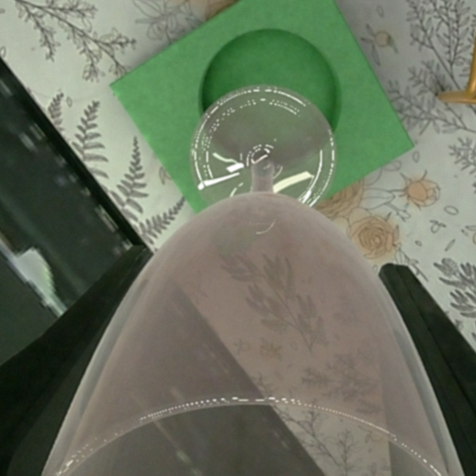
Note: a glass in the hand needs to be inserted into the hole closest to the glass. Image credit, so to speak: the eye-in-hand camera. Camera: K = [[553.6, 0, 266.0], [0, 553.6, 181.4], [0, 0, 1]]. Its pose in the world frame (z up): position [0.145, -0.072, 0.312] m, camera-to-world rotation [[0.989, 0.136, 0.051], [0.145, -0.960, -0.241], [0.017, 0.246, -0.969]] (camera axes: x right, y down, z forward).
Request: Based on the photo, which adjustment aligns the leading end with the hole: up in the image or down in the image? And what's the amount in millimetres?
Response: 24.9 mm up

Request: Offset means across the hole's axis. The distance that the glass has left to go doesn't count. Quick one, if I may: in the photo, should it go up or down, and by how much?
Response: Up, 24.9 mm

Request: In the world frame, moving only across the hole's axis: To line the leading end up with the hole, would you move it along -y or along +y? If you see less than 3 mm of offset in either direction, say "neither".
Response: +y

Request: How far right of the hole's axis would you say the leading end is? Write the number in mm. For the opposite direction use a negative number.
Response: -3.6

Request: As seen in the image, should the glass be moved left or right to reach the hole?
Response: Right

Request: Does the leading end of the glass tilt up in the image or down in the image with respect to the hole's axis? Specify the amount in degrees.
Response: 1° up

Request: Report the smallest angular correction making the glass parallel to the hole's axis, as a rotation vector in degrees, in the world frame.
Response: [-1, 1, 0]

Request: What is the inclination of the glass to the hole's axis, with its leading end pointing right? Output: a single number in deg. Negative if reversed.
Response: 1

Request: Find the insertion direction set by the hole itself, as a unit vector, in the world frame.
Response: [0.00, 0.00, -1.00]
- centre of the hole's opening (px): (270, 102)
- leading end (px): (263, 158)
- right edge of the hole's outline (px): (341, 102)
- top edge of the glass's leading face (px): (263, 84)
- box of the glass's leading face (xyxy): [190, 84, 336, 227]
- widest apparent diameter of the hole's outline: 145 px
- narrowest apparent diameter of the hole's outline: 143 px
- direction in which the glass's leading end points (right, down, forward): [0.00, -0.27, 0.96]
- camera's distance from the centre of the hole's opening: 27.6 cm

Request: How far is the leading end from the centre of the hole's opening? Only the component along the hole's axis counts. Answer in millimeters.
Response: Can't tell exactly when looking along the axis: about 0 to 27 mm. A look from the side would settle it.
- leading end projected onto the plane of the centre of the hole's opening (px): (262, 151)
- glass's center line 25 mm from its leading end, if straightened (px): (263, 170)
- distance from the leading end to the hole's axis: 25.2 mm
